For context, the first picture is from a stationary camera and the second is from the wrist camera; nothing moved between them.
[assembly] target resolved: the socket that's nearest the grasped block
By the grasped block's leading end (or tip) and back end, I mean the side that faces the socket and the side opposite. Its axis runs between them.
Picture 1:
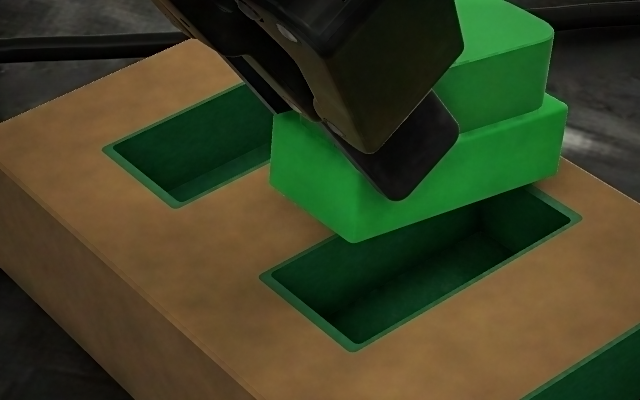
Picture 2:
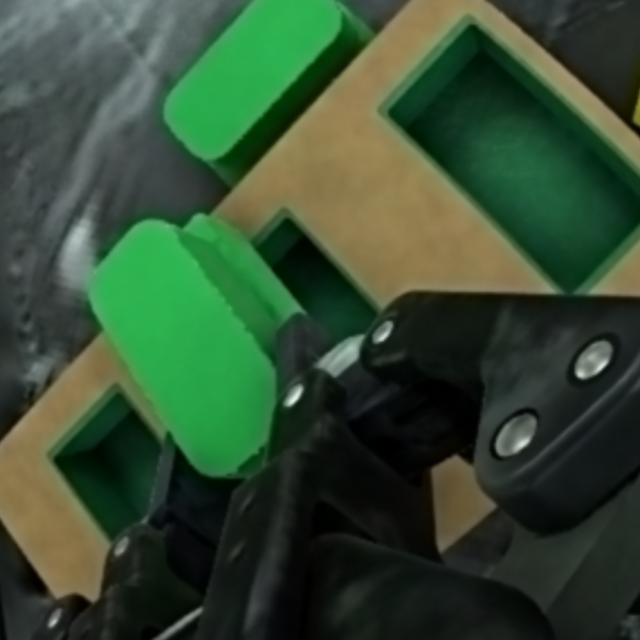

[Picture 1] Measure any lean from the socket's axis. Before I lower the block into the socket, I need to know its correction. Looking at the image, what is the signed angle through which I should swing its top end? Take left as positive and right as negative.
8°
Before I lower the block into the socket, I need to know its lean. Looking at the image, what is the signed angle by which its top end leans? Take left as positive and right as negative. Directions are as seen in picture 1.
-8°
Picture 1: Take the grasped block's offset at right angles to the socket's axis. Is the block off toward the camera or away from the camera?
away from the camera
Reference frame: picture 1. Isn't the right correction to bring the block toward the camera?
Yes
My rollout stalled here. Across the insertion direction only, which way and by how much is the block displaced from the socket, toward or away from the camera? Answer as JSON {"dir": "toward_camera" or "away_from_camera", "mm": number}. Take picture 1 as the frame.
{"dir": "away_from_camera", "mm": 12.8}
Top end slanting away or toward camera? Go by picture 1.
away
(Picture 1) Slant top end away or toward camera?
toward
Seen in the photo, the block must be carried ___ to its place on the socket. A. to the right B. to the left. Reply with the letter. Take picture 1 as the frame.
A
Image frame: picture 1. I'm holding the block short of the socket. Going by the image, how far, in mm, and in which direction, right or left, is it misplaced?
0.8 mm, left
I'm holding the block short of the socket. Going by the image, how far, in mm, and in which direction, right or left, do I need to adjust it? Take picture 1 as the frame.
0.8 mm, right
